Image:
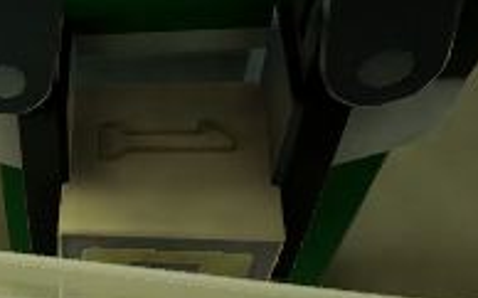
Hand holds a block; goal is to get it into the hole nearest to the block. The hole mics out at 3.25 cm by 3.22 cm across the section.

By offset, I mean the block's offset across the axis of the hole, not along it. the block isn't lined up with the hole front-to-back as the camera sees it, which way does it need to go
forward, toward the camera

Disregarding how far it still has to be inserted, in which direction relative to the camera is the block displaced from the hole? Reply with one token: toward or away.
away
